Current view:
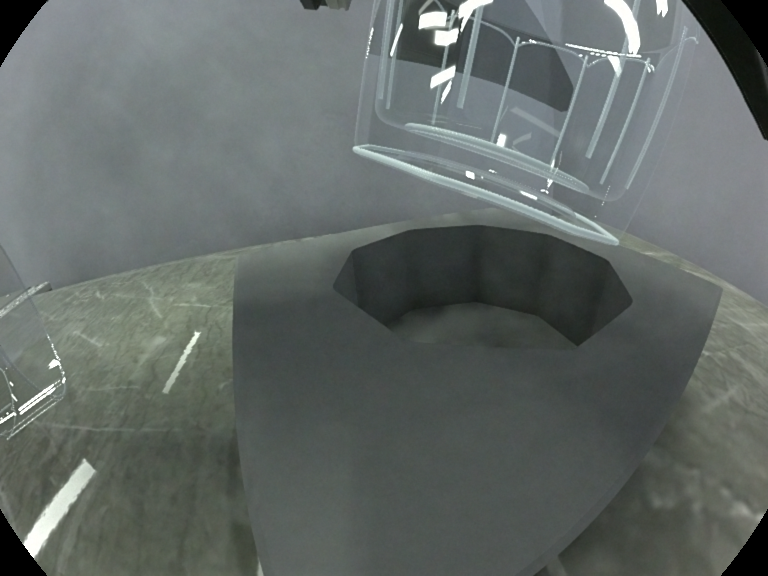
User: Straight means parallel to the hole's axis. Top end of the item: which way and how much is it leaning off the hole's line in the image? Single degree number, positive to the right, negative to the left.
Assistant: 18°
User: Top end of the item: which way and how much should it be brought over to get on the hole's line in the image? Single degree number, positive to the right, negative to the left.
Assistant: -18°
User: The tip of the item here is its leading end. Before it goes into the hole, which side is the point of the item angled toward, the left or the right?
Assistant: It's angled toward the left.
